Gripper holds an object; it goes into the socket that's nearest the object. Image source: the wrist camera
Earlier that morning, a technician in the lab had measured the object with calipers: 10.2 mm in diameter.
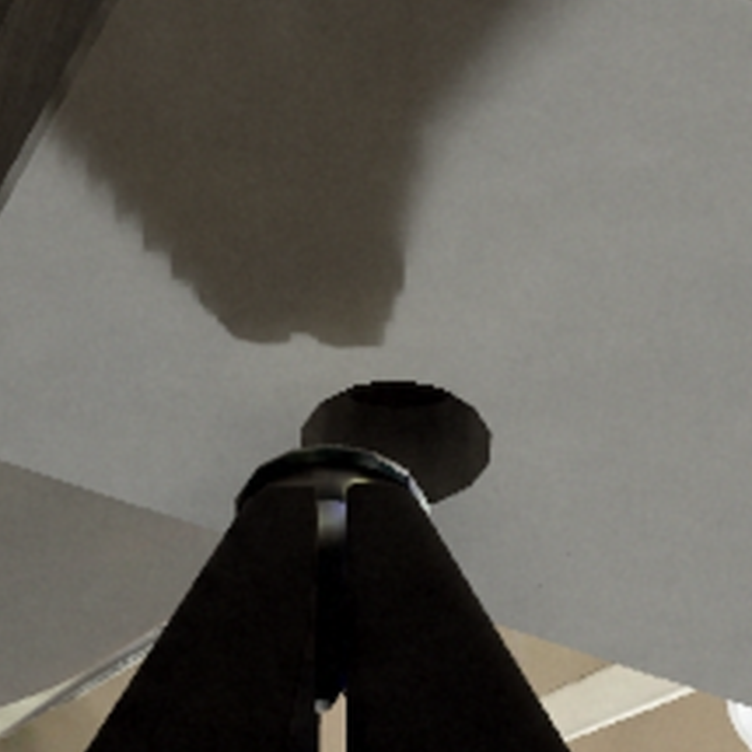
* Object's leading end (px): (333, 493)
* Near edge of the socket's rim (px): (399, 379)
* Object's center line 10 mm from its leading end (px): (324, 656)
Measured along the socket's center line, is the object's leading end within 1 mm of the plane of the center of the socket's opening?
No
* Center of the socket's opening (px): (395, 445)
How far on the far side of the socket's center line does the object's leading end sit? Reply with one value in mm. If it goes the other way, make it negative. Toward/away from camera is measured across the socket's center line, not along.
-7
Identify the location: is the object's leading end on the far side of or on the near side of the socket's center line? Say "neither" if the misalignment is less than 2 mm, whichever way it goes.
Near side
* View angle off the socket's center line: 49.5°
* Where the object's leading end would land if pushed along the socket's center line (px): (340, 356)
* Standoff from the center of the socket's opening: 10 mm
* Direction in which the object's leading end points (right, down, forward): [0.02, -0.62, 0.78]
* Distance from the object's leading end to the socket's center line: 8 mm
